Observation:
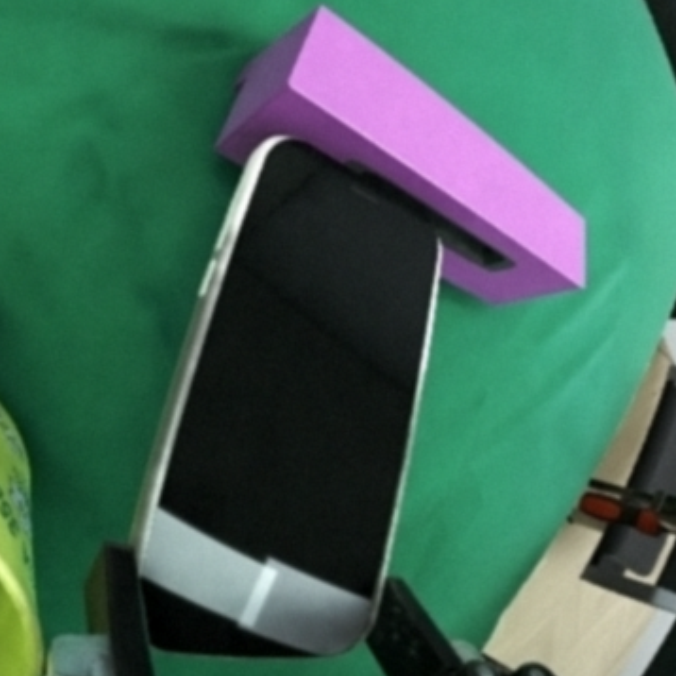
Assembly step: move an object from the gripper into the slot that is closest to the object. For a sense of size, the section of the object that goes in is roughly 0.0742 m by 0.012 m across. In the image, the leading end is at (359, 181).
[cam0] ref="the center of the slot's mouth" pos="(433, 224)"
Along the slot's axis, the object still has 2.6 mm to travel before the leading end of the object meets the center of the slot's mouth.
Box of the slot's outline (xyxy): [349, 172, 502, 264]
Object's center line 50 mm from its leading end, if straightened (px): (323, 326)
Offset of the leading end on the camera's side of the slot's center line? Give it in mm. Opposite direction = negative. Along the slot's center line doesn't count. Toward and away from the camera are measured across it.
24.5
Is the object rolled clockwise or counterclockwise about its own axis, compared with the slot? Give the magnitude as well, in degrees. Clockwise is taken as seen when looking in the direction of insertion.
Counterclockwise, 1°
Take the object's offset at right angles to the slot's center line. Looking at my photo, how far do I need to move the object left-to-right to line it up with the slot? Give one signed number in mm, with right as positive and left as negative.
+28.4 mm
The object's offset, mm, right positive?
-28.4 mm
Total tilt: 0°
